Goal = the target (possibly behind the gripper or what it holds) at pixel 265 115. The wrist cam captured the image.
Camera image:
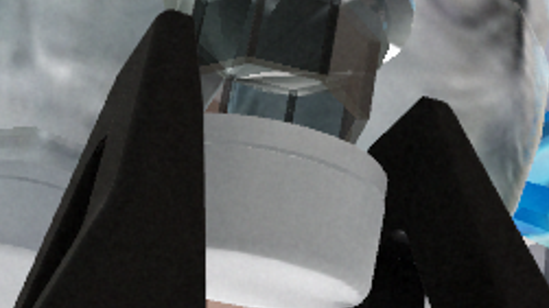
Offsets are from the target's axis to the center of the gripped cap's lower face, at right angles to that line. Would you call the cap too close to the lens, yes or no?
Yes
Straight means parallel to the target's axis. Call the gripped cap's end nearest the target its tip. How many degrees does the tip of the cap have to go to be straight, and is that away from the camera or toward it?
12°, away from the camera
